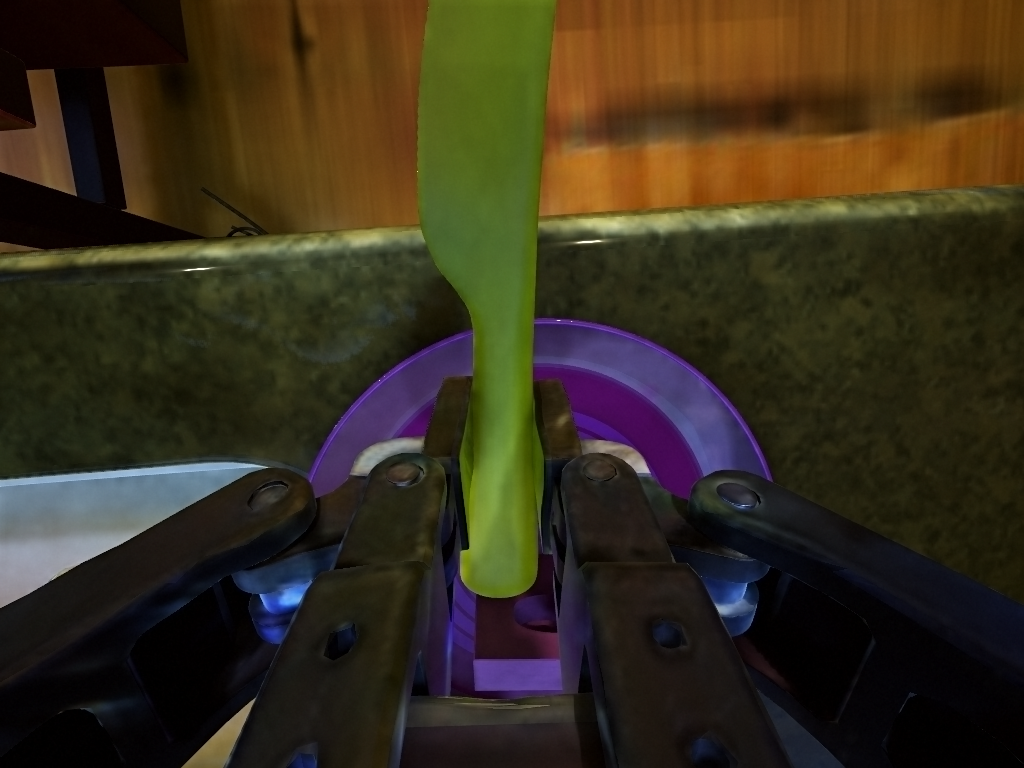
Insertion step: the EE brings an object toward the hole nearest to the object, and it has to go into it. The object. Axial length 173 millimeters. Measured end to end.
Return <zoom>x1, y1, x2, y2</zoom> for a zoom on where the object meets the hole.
<zoom>320, 350, 610, 640</zoom>
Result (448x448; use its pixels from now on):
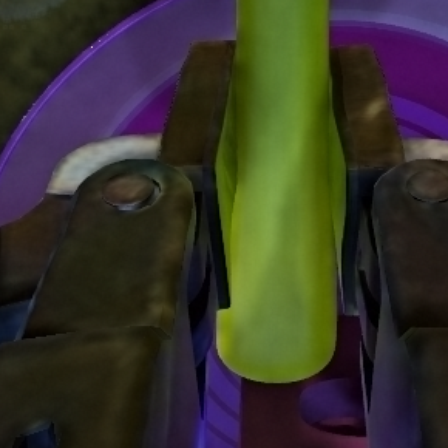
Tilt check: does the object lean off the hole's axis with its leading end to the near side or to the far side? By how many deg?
10 degrees to the near side
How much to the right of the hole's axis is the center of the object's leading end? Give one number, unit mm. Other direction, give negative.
-17.9
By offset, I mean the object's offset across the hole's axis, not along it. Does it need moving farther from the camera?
No.
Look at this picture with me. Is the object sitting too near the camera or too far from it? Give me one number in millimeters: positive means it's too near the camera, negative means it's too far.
-1.0 mm
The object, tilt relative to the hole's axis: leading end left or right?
right
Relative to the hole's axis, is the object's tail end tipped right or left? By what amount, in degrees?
2 degrees left
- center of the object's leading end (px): x=275, y=376
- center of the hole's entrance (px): x=361, y=406
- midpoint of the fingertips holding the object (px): x=278, y=98
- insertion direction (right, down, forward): [-0.04, 0.77, 0.64]
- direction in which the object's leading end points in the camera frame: [-0.03, 0.88, 0.48]
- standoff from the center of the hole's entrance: 4.3 mm
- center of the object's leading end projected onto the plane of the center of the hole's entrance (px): x=275, y=385
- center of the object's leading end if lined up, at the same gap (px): x=363, y=396
